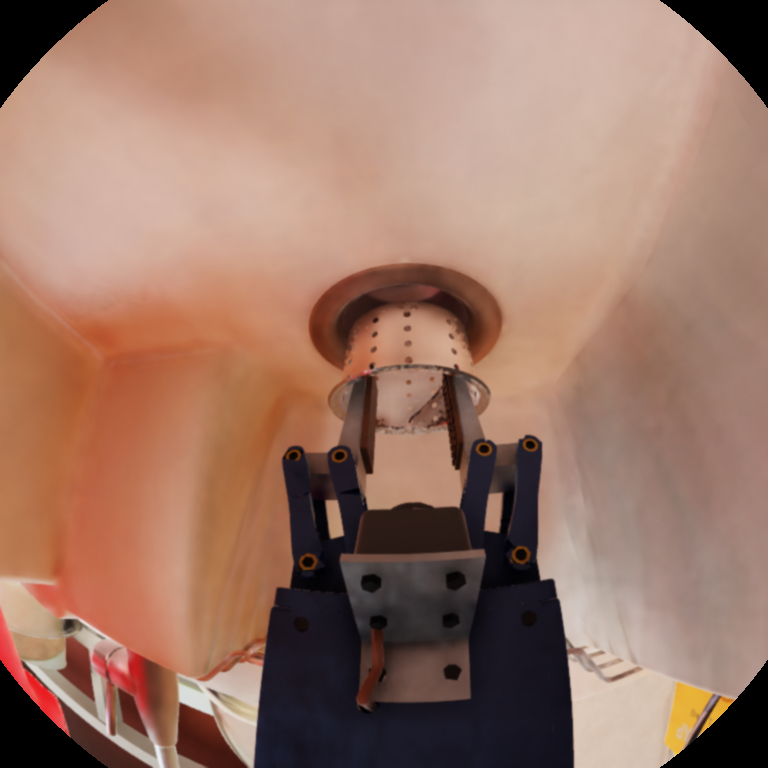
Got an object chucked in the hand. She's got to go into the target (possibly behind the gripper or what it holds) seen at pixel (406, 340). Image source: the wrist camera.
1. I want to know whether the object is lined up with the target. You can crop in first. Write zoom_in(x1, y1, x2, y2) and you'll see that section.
zoom_in(240, 190, 550, 500)
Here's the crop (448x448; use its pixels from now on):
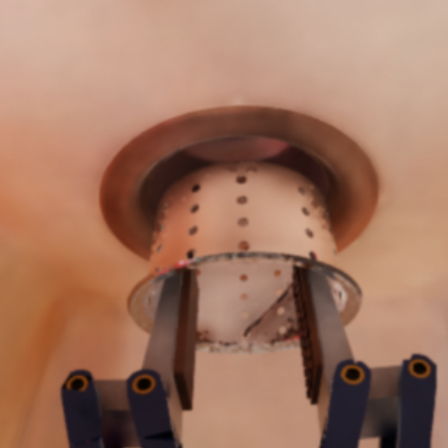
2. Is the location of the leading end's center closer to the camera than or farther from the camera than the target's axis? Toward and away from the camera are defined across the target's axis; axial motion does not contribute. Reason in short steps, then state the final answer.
Leading end at (242, 213), target at (239, 217)
Gap along the axis ≈ 5.4 mm
Pushed straight in, it lands at (241, 202)
Its miss has a component of 14.5 px closer to the camera
Scale that way ≈ 1.51 px/mm
Offset = 14.5 / 1.51 = 9.6 mm
=> Closer
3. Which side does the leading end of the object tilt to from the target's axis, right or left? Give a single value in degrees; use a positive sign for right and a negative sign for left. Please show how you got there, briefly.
Leading end at (242, 213)
30 mm back along its center line: (244, 283)
If it were straight, that would be at (244, 283)
The difference has a component of 0.2 px left
At about 2.88 px/mm, that's 0.2 / 2.88 = 0.1 mm
Its tail end leans asin(0.1 / 30) = 0° that way
=> 0
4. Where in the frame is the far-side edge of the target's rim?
(242, 271)
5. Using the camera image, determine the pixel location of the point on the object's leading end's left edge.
(160, 217)
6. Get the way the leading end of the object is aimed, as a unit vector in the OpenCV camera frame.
[0.01, -0.88, 0.47]
